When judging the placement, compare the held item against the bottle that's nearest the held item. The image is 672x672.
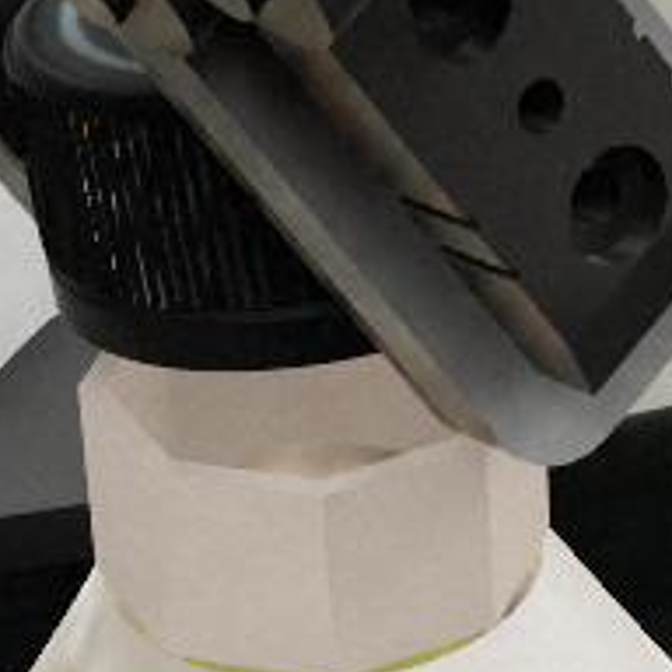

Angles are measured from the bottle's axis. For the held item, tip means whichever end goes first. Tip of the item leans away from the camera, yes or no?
No

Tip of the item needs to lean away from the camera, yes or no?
Yes

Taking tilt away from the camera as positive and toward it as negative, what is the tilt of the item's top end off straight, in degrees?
+8°

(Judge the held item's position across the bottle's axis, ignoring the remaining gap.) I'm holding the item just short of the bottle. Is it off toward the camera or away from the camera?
It's off away from the camera.

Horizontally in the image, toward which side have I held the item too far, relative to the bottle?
The right.

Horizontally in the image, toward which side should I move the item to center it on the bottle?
The left.

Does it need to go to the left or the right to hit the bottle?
left

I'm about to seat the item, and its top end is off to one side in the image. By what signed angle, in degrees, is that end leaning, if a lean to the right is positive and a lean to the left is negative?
-7°
